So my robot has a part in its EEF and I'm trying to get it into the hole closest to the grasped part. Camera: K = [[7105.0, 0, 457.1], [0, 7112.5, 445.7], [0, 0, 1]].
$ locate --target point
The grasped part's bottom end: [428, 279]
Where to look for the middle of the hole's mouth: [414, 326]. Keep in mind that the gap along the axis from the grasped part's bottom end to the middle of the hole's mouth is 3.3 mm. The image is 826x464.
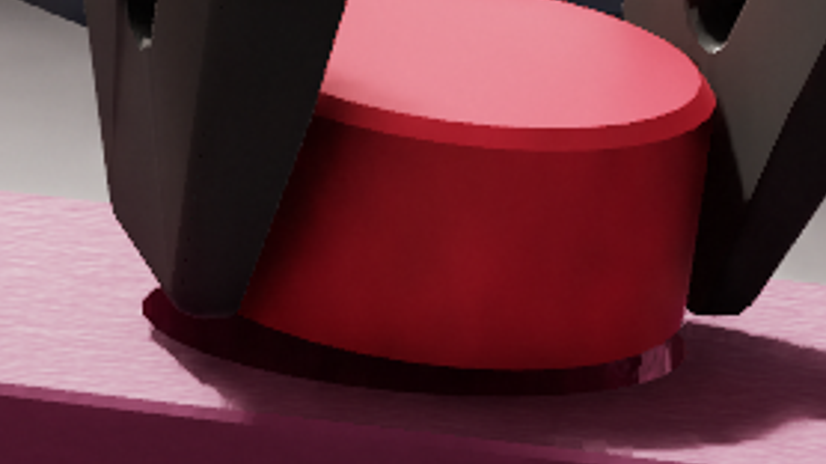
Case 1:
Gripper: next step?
Swing the part's tail end 3 degrees left and 5 degrees away from the camera, pivoting on its bottom. Shift the part 1.7 mm away from the camera. Then push it straight in.
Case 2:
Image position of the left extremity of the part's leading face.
[172, 246]
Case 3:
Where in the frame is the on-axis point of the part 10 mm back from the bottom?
[450, 116]
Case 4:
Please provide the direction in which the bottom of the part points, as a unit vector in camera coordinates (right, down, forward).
[-0.13, 0.93, 0.34]
